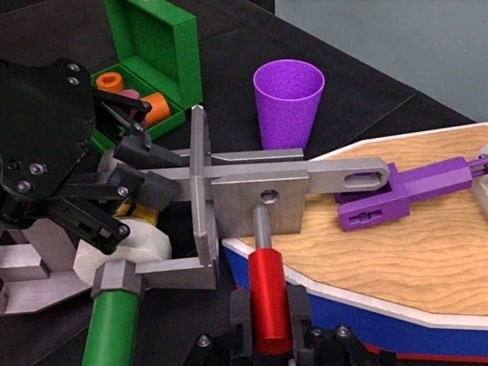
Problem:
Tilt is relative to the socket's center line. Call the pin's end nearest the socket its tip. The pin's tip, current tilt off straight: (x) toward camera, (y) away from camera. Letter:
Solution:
y
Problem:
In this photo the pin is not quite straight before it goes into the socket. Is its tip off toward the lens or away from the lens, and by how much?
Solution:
Away from the lens, 4°
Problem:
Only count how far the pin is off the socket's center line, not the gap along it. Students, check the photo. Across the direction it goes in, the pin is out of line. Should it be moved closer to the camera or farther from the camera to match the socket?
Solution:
Closer
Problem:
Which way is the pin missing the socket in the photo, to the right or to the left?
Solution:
It's missing it to the left.
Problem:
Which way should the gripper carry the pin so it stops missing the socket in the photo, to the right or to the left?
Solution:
It should carry it to the right.
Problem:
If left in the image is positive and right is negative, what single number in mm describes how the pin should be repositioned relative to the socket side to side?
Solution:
-6 mm
